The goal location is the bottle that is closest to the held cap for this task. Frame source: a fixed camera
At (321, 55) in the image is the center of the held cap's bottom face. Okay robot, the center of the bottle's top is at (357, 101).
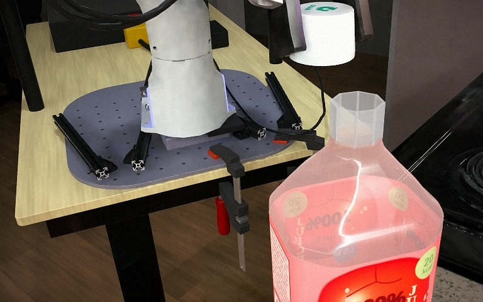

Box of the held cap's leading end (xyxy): [288, 45, 354, 66]
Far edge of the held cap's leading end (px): (322, 45)
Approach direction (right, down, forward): [0.07, 0.87, 0.48]
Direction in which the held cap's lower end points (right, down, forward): [0.04, 0.87, 0.49]
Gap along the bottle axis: 22.5 mm
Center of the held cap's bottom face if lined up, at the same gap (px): (359, 58)
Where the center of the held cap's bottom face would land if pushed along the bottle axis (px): (321, 96)
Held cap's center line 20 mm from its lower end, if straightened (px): (322, 15)

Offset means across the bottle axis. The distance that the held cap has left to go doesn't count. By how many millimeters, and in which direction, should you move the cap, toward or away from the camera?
5.7 mm toward the camera

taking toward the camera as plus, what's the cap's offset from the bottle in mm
-5.7 mm

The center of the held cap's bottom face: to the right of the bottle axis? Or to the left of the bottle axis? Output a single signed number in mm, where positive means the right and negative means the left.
-18.5
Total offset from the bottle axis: 19.3 mm
